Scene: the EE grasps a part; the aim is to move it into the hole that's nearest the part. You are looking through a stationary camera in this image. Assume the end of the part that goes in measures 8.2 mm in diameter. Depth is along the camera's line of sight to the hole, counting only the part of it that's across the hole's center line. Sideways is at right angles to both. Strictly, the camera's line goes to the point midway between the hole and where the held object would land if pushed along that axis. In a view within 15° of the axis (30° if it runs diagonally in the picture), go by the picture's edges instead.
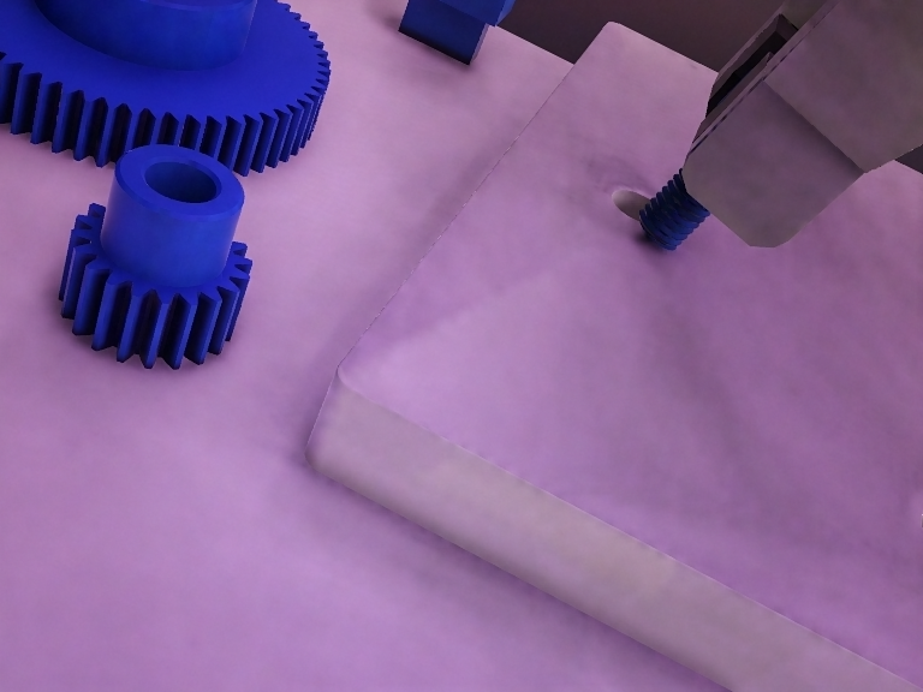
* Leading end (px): [656, 230]
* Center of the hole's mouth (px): [638, 206]
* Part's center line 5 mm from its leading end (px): [678, 209]
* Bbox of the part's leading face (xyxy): [636, 211, 676, 250]
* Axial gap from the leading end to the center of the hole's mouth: 1.3 mm
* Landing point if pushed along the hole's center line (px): [652, 237]
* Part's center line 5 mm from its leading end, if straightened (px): [670, 204]
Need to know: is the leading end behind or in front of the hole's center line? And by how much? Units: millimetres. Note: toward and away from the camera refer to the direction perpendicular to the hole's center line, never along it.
In front, 7.6 mm
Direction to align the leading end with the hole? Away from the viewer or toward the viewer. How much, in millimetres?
Away, 7.6 mm
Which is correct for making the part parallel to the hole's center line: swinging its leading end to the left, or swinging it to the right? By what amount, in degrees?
Right, 15 degrees
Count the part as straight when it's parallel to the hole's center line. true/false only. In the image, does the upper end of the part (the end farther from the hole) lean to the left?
false
